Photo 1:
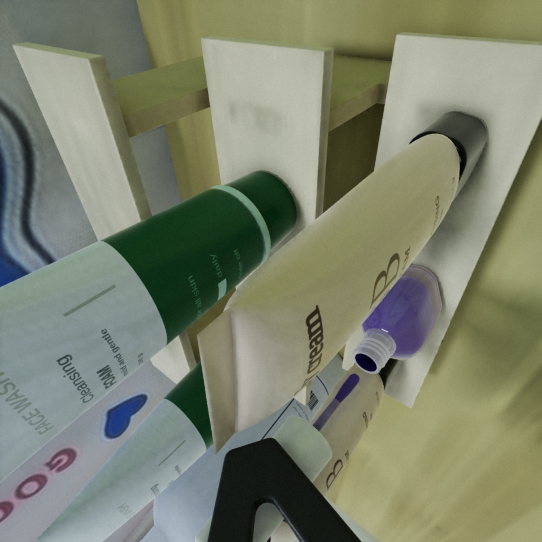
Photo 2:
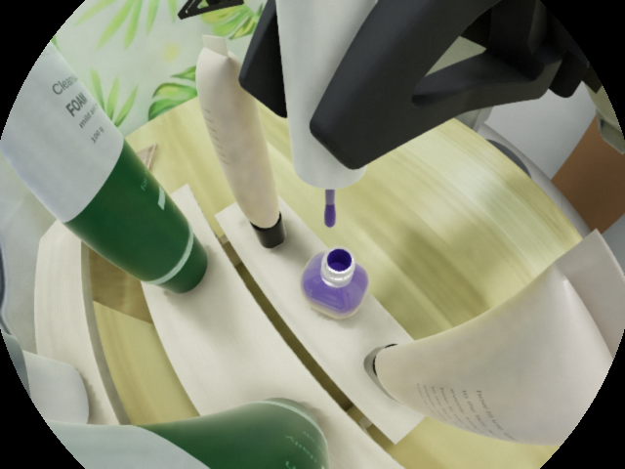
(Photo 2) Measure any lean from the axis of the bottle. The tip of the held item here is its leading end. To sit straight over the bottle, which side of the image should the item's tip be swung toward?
Left

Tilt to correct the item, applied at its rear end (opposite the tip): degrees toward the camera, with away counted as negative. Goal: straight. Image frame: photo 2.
-2°

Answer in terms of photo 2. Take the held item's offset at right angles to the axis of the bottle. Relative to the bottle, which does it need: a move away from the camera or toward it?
toward

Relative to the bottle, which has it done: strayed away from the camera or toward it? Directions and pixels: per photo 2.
away

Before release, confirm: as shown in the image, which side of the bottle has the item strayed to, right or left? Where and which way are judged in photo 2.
Left

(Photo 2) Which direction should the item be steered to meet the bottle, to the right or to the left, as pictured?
It should be steered to the right.
